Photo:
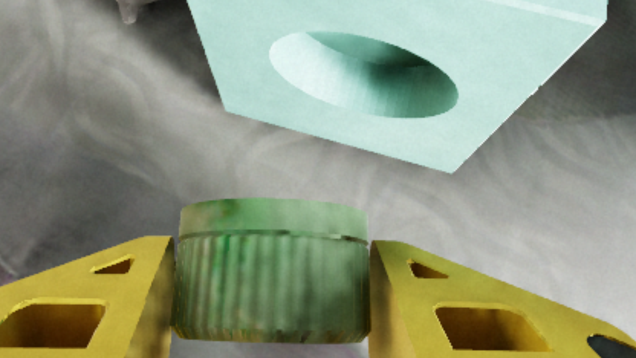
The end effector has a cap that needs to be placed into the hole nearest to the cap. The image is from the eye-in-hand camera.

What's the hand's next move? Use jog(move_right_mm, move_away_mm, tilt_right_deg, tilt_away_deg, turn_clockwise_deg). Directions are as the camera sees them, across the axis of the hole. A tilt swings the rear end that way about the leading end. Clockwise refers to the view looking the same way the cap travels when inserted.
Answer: jog(7.4, -7.7, -15, 0, 0)
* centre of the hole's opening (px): (360, 79)
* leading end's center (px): (274, 215)
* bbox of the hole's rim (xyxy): [269, 31, 458, 118]
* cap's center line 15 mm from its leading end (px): (271, 323)
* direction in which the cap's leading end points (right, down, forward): [0.02, -0.89, 0.45]
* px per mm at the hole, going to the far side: 2.4
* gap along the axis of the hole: 22.5 mm
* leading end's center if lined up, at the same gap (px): (324, 222)
